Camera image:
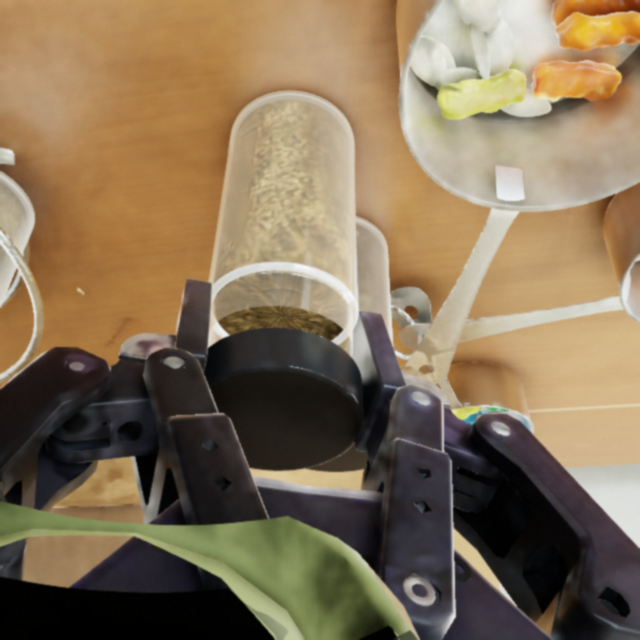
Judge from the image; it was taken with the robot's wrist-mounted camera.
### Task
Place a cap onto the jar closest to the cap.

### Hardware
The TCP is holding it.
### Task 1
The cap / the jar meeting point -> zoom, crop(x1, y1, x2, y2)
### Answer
crop(160, 210, 410, 460)
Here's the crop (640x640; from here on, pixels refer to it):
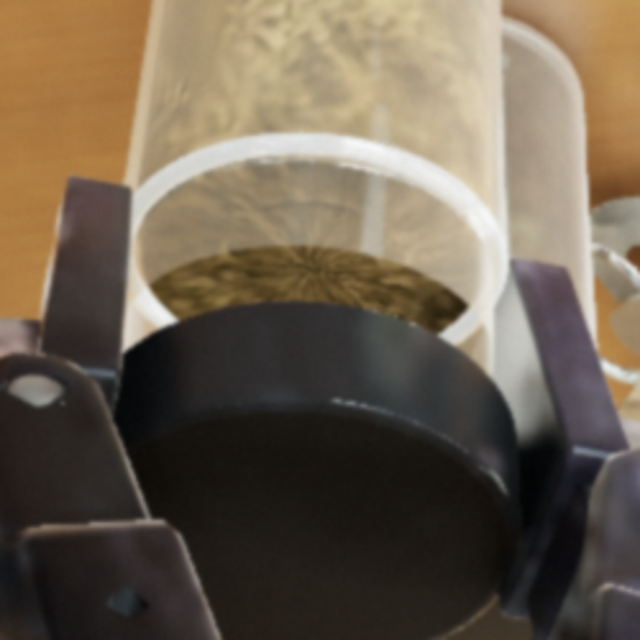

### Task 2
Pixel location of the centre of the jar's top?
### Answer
[310, 278]

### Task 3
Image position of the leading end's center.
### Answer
[300, 449]

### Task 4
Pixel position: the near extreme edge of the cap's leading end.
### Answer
[309, 298]

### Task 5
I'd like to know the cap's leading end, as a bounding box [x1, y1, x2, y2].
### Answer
[82, 298, 517, 574]

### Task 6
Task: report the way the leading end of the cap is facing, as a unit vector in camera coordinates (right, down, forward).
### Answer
[0.00, -0.71, 0.70]

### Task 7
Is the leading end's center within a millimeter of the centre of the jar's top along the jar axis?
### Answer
No

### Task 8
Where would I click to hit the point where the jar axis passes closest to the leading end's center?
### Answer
[300, 438]

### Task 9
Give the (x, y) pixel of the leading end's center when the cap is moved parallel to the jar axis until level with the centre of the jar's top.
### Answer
[310, 289]

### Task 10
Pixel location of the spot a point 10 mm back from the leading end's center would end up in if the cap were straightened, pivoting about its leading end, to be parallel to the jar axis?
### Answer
[294, 535]

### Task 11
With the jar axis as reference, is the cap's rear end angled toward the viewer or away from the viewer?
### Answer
Toward

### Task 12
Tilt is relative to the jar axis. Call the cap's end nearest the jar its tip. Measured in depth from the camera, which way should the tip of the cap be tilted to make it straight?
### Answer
Toward the camera

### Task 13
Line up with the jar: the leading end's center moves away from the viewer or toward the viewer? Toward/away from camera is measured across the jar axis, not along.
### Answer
Toward
